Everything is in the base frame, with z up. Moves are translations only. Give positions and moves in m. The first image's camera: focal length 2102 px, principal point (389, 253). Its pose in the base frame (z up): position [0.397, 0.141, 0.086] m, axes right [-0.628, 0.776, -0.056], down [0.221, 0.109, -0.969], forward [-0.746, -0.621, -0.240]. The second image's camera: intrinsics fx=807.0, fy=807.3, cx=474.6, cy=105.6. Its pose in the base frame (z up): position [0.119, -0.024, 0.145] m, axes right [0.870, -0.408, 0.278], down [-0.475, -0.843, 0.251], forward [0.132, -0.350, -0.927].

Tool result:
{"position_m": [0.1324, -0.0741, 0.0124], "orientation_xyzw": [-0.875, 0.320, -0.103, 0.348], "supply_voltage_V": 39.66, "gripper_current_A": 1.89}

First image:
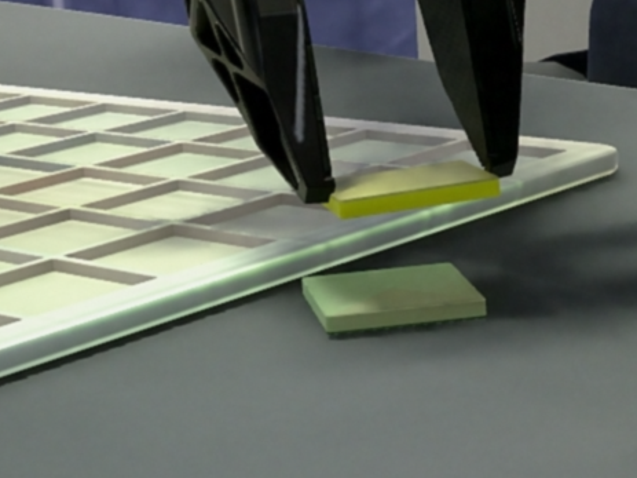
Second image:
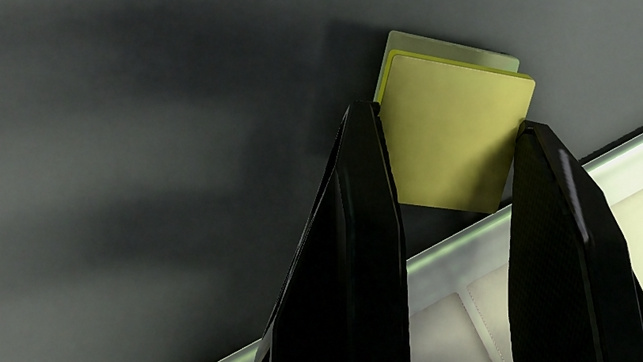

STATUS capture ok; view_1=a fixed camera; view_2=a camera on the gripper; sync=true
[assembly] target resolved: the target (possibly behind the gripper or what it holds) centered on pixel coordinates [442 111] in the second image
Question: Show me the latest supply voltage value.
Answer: 39.66 V
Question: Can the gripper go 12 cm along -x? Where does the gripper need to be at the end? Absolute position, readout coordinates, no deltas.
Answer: [0.0124, -0.0741, 0.0124]
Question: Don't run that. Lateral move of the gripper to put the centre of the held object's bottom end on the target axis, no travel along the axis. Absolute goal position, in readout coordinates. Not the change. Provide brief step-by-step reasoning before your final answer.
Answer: Now at [0.1324, -0.0741, 0.0124]
Move by [0.0030, -0.0018, 0.0000]
x: 0.1324 + 0.0030 = 0.1354
y: -0.0741 - 0.0018 = -0.0759
z: 0.0124 + 0.0000 = 0.0124
Answer: [0.1354, -0.0759, 0.0124]
